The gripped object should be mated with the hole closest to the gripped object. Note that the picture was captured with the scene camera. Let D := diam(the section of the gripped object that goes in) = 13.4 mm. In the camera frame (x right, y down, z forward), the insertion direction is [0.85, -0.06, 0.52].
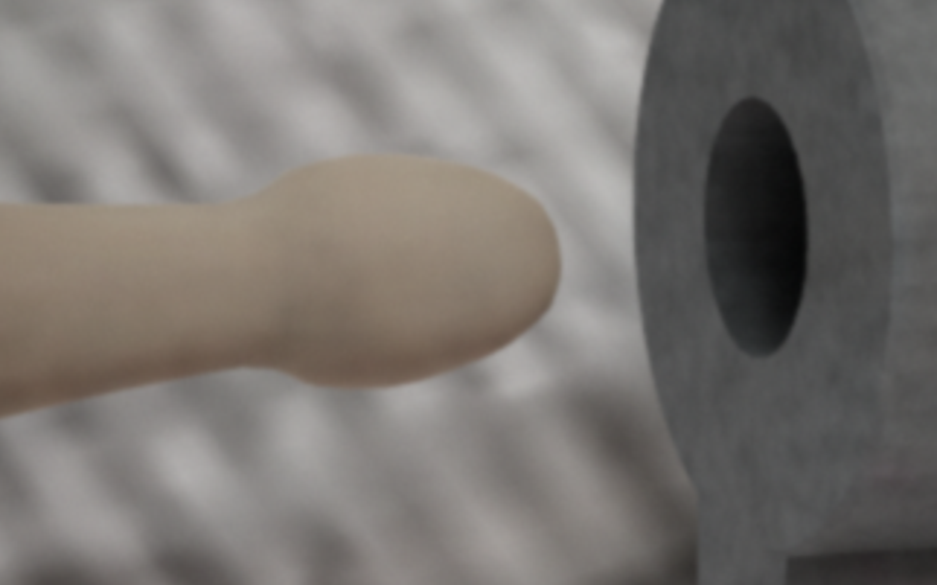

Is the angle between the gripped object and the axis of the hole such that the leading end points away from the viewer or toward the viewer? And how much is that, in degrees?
Toward, 4 deg
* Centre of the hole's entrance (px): (754, 228)
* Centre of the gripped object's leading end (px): (554, 252)
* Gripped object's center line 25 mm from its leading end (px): (120, 296)
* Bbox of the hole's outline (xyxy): [703, 97, 807, 357]
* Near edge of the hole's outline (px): (808, 226)
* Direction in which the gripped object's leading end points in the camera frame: [0.88, -0.13, 0.46]
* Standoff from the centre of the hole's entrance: 11 mm
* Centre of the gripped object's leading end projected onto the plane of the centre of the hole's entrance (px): (732, 247)
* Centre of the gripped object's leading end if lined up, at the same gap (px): (575, 232)
